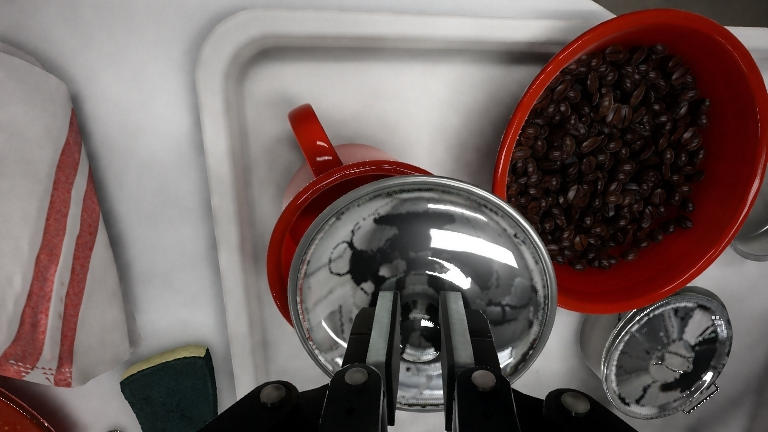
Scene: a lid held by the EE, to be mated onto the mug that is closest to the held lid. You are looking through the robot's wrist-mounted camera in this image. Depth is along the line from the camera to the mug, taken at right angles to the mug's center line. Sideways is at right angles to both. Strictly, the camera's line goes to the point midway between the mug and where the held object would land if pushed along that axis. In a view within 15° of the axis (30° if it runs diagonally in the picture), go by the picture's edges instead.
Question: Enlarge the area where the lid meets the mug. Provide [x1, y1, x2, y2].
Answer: [190, 12, 610, 432]
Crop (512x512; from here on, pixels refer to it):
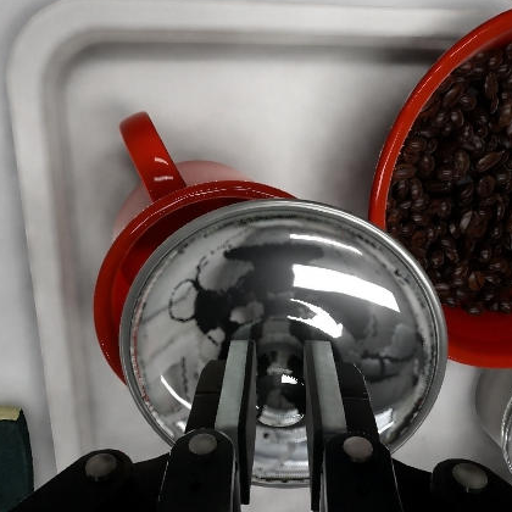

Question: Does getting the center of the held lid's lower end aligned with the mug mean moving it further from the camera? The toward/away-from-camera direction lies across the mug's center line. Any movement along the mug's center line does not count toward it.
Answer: no

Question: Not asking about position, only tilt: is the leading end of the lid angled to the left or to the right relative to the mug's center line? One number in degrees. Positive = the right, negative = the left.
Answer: +15
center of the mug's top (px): x=227, y=308
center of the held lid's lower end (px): x=278, y=353
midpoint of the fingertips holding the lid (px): x=278, y=372
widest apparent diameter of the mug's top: 258 px
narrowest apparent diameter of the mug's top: 230 px
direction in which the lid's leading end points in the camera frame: [0.08, -0.33, 0.94]

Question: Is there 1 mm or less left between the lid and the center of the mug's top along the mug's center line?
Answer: no
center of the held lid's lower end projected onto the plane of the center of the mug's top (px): x=252, y=307
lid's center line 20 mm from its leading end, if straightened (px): x=300, y=391
